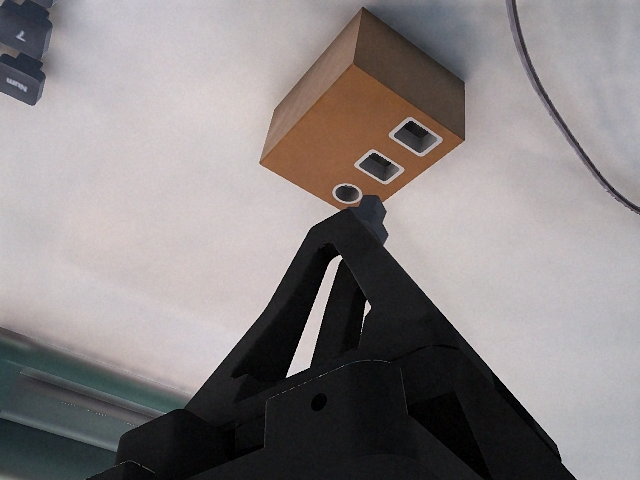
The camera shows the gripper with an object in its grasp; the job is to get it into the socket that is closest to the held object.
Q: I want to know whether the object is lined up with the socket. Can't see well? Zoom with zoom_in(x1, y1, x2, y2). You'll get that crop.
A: zoom_in(310, 110, 450, 250)
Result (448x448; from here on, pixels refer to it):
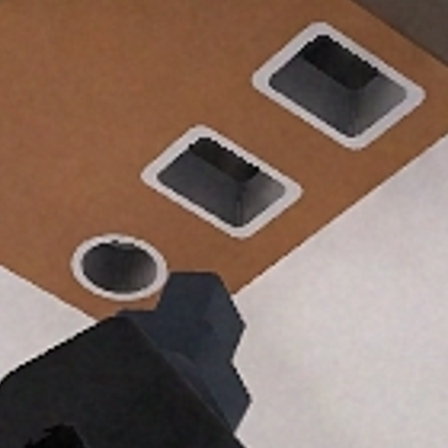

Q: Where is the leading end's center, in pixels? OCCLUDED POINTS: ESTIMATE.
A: [207, 300]

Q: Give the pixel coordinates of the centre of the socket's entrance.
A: [221, 183]

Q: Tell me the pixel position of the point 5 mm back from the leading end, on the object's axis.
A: [190, 341]

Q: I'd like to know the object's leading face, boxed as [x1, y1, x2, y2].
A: [166, 271, 248, 329]

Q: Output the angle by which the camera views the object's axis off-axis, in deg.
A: 56 degrees

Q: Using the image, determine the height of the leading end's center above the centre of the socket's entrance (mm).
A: 20.2 mm

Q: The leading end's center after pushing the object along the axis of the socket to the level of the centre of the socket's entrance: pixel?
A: [224, 152]

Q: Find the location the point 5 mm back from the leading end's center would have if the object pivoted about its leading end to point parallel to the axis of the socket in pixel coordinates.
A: [203, 340]

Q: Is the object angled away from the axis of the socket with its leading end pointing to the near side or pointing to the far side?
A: near side

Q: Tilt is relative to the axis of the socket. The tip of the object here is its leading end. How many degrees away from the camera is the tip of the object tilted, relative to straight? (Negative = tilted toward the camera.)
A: -6°

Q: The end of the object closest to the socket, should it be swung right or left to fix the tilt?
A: It should be swung left.

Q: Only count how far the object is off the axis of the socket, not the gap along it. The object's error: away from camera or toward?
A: Toward the camera.

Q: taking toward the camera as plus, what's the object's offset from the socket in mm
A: +4.5 mm

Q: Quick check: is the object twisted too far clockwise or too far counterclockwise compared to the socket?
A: clockwise
